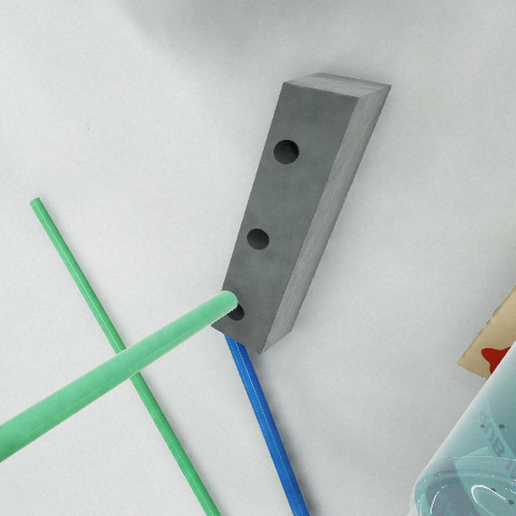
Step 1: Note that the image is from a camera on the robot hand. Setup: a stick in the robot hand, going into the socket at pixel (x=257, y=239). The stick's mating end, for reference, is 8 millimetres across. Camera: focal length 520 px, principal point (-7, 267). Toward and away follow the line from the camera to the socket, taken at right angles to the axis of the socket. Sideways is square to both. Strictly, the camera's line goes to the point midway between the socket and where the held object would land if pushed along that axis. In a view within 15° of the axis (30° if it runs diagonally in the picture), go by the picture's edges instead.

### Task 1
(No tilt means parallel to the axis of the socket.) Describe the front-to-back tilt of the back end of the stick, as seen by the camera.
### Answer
Leaning toward the camera
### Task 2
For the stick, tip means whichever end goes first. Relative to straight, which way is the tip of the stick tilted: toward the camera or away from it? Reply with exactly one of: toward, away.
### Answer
away
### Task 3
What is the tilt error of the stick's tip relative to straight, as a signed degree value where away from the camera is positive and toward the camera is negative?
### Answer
+5°
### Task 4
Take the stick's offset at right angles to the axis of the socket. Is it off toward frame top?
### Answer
No
